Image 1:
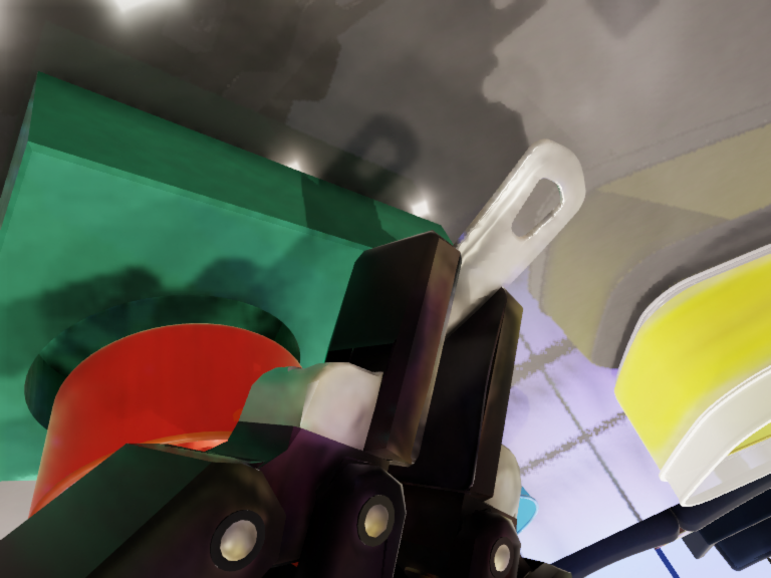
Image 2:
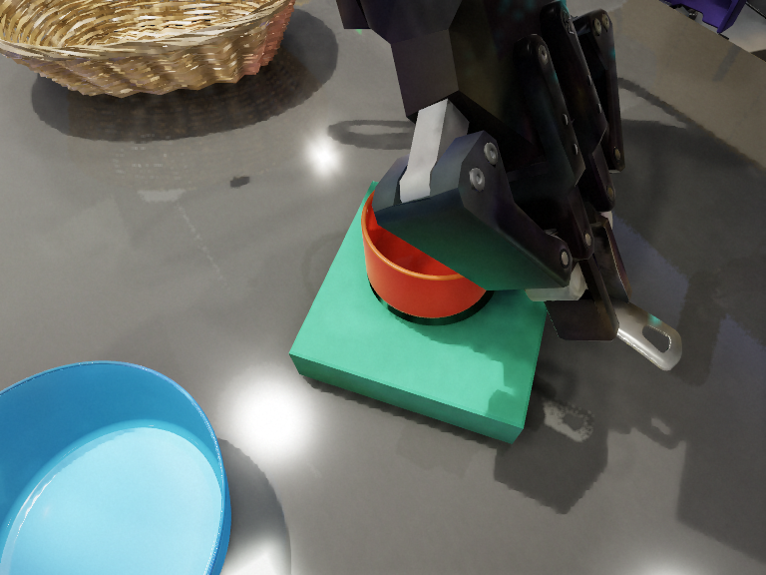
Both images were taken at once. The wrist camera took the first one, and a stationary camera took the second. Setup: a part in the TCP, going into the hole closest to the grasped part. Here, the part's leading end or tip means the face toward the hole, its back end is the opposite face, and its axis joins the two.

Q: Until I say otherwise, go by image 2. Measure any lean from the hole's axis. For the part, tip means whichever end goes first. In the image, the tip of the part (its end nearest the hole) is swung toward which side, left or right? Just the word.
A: left

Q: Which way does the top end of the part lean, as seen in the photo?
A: Right

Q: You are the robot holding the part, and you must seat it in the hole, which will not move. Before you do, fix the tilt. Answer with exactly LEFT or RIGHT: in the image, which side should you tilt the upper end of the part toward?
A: LEFT

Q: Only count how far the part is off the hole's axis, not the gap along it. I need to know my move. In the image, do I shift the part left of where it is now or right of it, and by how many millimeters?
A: Right of it, 2 mm

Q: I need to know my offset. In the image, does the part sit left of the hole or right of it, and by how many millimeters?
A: Left of it, 2 mm

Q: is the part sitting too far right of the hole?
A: no

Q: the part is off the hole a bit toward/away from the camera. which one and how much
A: toward, 3 mm

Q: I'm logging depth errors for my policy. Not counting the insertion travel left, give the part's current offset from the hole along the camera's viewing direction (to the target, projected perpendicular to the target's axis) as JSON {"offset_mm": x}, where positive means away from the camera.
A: {"offset_mm": -3}

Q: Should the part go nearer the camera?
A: No

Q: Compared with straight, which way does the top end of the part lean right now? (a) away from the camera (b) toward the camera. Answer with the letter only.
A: a

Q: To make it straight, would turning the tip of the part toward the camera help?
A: No
